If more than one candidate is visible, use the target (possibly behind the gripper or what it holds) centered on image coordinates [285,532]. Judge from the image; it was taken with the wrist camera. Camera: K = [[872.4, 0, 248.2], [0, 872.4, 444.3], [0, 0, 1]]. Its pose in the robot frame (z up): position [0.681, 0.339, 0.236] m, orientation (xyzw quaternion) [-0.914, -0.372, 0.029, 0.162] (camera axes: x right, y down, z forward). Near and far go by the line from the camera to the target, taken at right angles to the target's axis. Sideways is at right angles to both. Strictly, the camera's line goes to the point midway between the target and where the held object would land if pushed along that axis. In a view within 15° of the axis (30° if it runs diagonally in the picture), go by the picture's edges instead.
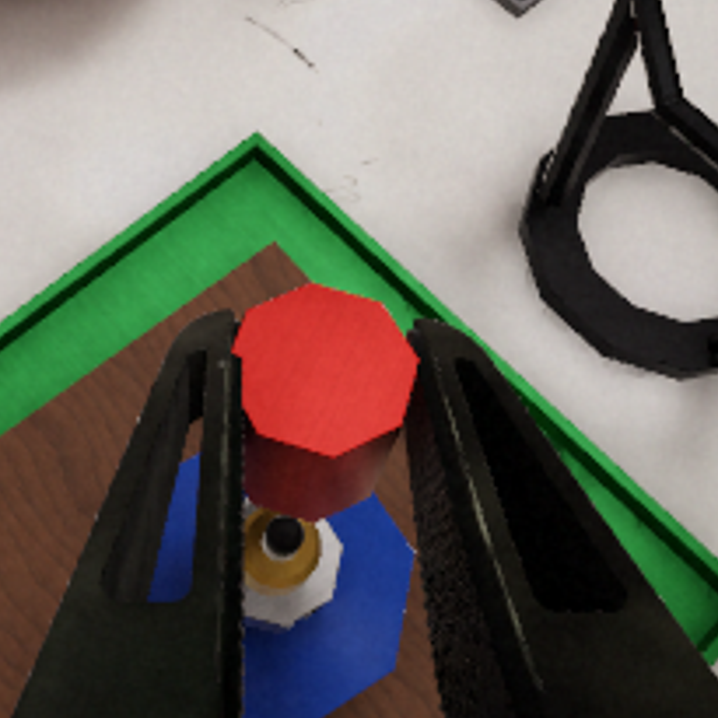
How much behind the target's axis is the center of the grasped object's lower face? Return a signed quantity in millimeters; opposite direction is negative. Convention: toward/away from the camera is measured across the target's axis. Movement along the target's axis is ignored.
9.2
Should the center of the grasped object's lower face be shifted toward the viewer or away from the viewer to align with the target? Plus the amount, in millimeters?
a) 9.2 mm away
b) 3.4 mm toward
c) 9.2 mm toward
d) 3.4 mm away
c
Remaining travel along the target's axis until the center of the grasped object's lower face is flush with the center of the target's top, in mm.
Hard to tell when looking along the axis: about 9 to 25 mm. A look from the side would settle it.
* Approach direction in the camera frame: [-0.07, 0.32, 0.95]
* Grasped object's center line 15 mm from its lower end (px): [313, 405]
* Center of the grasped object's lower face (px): [305, 446]
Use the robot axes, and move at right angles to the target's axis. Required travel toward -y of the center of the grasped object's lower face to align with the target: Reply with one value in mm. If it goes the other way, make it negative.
7.7
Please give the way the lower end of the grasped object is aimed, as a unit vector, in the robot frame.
[0.08, -0.02, -1.00]
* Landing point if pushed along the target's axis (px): [291, 480]
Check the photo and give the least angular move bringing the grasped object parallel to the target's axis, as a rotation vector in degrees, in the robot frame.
[1, 5, 0]
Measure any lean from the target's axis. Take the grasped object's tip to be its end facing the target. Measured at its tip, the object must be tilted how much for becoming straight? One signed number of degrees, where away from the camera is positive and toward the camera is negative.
+3°
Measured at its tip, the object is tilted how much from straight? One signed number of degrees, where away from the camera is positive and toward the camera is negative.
-3°
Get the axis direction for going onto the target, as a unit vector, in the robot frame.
[0.00, 0.00, -1.00]
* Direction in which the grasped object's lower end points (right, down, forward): [-0.02, 0.39, 0.92]
